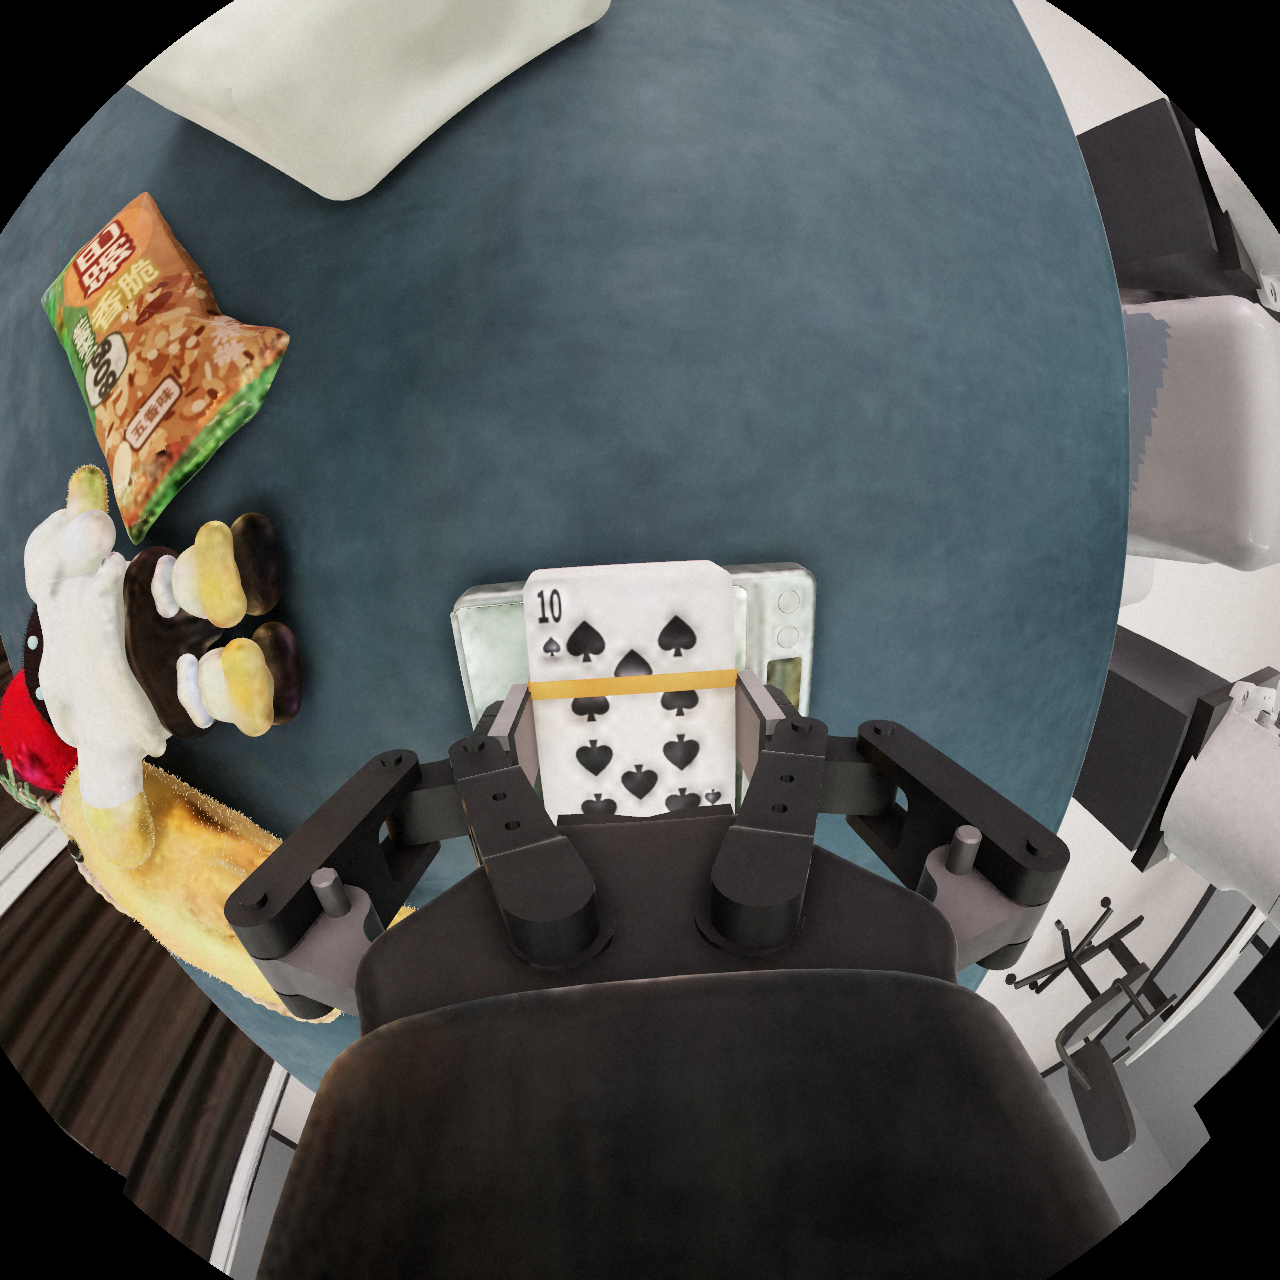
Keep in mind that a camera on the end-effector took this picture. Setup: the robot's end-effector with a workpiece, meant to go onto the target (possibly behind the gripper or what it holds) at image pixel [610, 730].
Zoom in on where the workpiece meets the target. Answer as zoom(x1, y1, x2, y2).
zoom(400, 230, 1070, 900)
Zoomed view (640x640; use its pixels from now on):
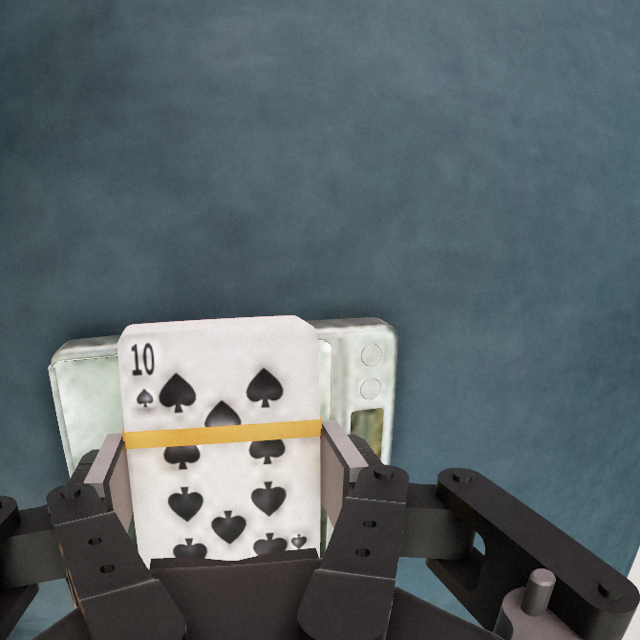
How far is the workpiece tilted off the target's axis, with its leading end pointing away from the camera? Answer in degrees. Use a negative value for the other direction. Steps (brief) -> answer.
Leading end at (220, 451)
10 mm back along its center line: (221, 460)
If it were straight, that would be at (221, 466)
The difference has a component of 5.4 px closer to the camera
At about 2.85 px/mm, that's 5.4 / 2.85 = 1.9 mm
Its rear end leans asin(1.9 / 10) = 11° that way, so its leading end points farther from the camera
Answer: 11
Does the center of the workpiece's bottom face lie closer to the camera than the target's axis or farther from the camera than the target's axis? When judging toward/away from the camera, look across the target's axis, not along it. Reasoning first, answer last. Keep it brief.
Leading end at (220, 451), target at (200, 477)
Gap along the axis ≈ 16.3 mm
Pushed straight on, it lands at (218, 431)
Its miss has a component of 45.7 px closer to the camera
Scale that way ≈ 2.43 px/mm
Offset = 45.7 / 2.43 = 18.8 mm
Answer: Closer
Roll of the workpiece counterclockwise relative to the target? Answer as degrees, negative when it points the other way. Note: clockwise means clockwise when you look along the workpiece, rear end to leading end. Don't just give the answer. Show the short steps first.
Across its leading end, its midline runs from (131, 456) to (309, 445)
Matched to the target, that would run from (131, 457) to (308, 444)
So it's rolled about 1° clockwise
Answer: -1
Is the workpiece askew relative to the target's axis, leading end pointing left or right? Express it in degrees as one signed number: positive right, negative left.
1
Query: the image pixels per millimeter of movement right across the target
2.7
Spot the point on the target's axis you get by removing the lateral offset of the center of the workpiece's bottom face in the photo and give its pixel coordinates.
(201, 501)
